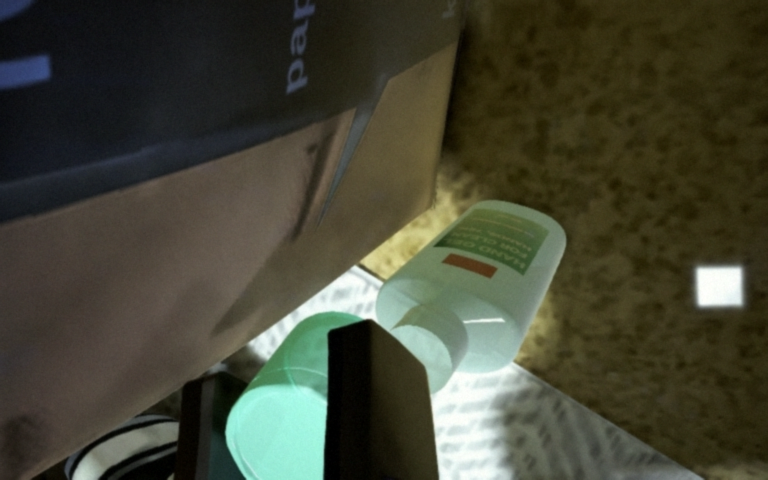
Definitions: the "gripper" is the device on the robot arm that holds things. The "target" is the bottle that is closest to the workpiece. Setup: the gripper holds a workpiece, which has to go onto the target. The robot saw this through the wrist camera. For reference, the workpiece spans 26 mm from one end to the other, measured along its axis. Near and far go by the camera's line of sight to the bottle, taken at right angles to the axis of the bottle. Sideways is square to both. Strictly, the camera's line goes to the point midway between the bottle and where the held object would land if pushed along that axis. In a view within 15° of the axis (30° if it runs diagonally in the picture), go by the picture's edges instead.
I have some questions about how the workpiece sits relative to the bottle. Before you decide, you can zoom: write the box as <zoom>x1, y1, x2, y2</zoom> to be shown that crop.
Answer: <zoom>130, 50, 560, 480</zoom>
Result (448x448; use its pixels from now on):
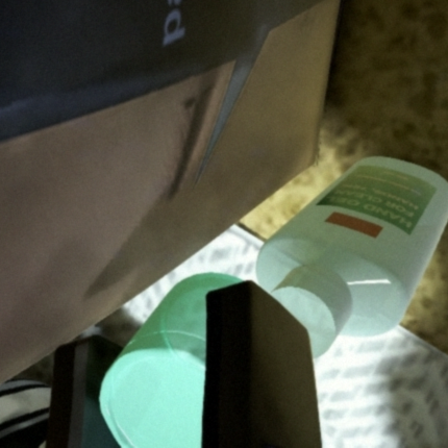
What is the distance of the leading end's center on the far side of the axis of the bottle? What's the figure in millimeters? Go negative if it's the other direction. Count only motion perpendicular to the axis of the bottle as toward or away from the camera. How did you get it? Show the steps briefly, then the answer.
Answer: Leading end at x=219, y=328, bottle at x=296, y=324
Gap along the axis ≈ 29.0 mm
Pushed straight on, it lands at x=279, y=266
Its miss has a component of 31.7 px closer to the camera
Scale that way ≈ 3.91 px/mm
Offset = 31.7 / 3.91 = 8.1 mm
Answer: -8.1
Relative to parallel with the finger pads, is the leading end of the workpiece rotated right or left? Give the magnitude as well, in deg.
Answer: 0°
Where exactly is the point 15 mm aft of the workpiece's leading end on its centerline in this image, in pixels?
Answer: x=193, y=375
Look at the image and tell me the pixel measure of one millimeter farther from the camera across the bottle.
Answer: 3.8
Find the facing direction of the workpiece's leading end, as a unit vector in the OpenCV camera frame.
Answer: [0.22, -0.33, 0.92]
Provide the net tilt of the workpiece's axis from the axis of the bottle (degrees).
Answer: 10
